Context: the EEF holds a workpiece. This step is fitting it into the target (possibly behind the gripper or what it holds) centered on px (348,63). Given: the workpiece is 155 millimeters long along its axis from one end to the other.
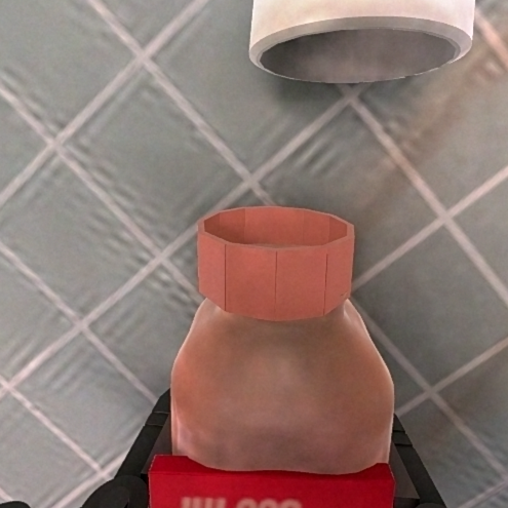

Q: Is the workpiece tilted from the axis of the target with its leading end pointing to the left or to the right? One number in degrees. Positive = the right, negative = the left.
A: 0

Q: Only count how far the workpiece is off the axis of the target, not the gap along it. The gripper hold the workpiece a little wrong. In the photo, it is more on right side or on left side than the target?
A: Left side

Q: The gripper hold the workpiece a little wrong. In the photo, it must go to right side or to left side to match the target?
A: Right side
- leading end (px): [275, 221]
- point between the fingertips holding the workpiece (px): [275, 413]
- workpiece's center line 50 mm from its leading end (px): [268, 408]
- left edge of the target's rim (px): [260, 64]
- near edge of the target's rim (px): [366, 27]
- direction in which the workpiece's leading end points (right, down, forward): [0.03, -0.99, -0.15]
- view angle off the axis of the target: 75°
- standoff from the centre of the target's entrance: 0.0353 m
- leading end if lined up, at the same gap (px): [336, 224]
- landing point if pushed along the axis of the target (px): [281, 62]
